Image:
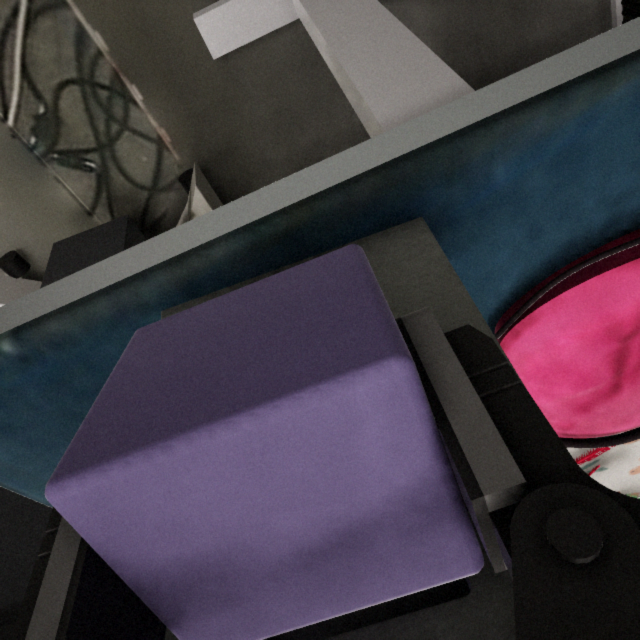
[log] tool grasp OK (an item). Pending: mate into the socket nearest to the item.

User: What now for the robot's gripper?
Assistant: Swing the item's back end 6 deg to the right and 20 deg toward the bottom of the picture, pivoting on its leading end. Shift the item 6 mm to the left and 4 mm toward the top of the picture. Then push it straight in.
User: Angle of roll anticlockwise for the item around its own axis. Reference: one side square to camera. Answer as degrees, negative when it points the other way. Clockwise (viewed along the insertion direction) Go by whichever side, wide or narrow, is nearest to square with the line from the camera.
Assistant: -19
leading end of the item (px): (326, 512)
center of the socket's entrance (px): (321, 517)
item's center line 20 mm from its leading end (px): (289, 446)
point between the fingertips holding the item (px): (275, 415)
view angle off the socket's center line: 24 deg
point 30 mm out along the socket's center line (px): (280, 469)
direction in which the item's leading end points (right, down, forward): [0.37, 0.82, 0.44]
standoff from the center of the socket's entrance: 16 mm
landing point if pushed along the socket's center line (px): (345, 534)
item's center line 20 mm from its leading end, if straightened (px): (297, 475)
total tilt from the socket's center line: 21 deg
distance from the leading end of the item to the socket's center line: 7 mm
